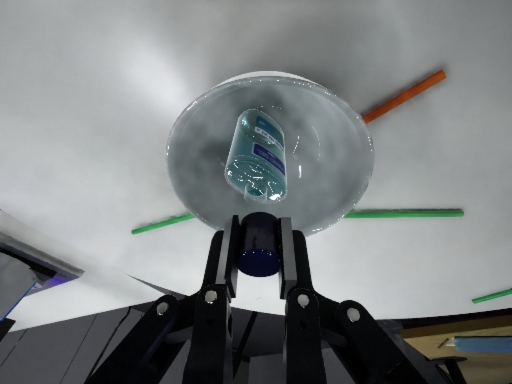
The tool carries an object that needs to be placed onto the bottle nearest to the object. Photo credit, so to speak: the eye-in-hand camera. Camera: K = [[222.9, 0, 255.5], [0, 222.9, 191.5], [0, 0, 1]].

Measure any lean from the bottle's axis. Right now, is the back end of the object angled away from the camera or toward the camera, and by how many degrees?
Toward the camera, 4 degrees

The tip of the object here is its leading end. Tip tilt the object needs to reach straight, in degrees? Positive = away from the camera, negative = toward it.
-4°

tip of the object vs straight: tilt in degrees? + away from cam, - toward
+4°

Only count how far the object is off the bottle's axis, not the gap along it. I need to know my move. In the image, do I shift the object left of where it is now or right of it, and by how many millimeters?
Left of it, 4.6 mm

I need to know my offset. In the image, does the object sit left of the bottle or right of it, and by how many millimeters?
Right of it, 4.6 mm
